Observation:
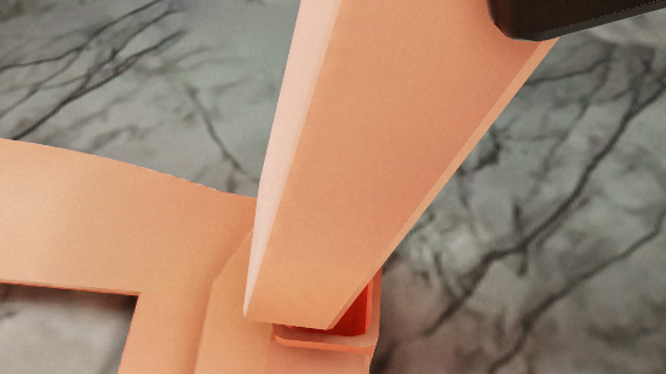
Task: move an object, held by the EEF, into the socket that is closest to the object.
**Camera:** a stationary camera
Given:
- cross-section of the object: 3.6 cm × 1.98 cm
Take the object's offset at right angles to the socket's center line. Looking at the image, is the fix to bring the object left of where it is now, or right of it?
The fix is to bring it right.
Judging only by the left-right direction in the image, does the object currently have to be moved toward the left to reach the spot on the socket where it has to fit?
No
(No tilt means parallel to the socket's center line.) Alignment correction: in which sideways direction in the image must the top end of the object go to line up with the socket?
Left
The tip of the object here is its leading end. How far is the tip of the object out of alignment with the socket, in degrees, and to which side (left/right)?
13.7 degrees, left
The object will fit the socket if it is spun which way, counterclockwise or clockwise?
clockwise
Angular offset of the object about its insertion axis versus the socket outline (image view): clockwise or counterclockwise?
counterclockwise
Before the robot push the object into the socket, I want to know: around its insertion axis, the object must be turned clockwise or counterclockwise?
Clockwise
